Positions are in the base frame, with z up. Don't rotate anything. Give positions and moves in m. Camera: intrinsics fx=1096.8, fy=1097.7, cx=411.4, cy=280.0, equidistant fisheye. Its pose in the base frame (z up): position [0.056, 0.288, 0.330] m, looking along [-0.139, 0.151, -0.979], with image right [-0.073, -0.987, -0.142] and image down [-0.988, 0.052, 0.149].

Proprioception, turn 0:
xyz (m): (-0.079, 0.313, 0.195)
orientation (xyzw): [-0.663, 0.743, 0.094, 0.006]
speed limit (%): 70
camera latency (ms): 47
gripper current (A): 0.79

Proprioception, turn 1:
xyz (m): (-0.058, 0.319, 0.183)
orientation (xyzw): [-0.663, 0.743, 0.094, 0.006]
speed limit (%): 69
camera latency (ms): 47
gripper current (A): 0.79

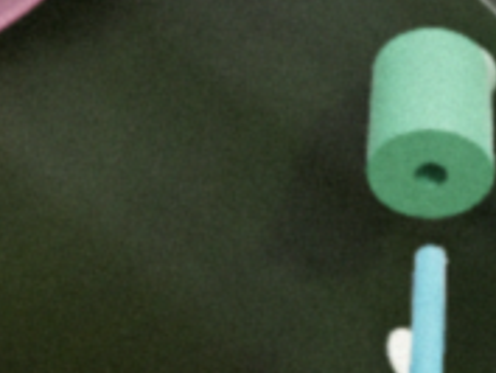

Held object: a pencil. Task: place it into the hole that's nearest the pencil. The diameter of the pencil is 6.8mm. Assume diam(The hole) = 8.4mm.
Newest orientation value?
[-0.663, 0.743, 0.094, 0.006]

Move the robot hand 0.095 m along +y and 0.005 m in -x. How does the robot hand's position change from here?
(-0.005, 0.095, 0.000)

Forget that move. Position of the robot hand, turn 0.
(-0.079, 0.313, 0.195)
